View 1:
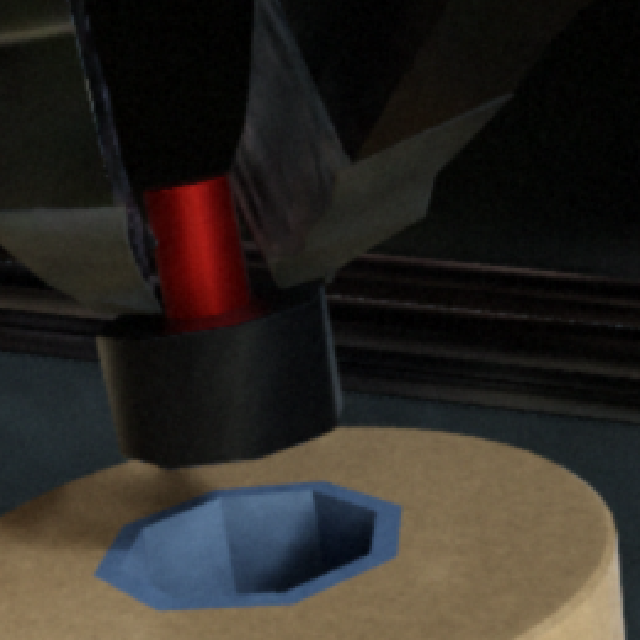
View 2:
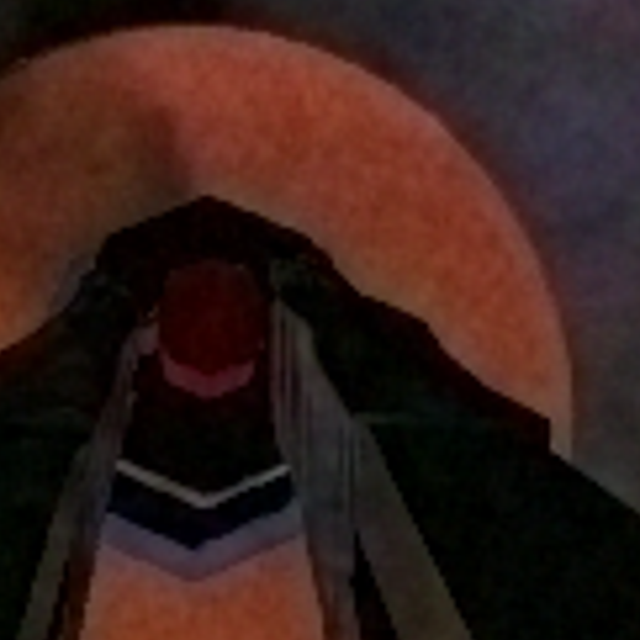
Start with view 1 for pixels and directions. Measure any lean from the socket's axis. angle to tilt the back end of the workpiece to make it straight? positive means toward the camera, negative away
+2.4°
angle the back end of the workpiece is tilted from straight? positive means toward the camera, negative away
-2.4°
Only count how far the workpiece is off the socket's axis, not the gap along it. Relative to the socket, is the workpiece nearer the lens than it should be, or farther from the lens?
Farther
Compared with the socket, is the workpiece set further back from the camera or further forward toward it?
Further back
